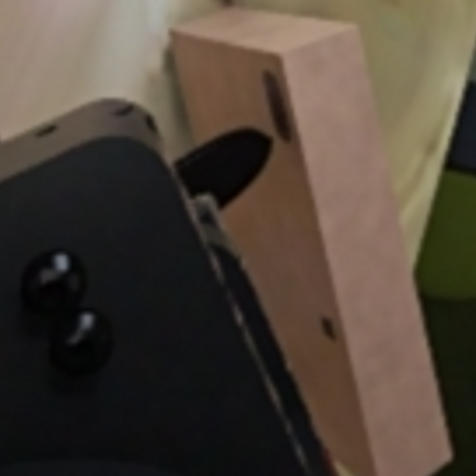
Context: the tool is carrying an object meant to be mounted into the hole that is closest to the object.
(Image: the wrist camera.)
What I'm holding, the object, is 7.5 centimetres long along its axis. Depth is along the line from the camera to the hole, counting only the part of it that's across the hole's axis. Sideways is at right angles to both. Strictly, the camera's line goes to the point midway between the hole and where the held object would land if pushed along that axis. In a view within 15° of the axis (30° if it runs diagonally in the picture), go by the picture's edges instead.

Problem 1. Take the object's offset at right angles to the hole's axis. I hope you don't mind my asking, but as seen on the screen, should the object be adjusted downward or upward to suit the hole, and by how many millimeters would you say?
Upward, 6.0 mm
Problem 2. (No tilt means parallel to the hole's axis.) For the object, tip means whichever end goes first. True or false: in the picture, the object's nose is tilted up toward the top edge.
True
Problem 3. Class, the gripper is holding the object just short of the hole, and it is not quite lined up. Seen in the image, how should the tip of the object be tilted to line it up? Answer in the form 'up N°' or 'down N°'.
down 9.2°
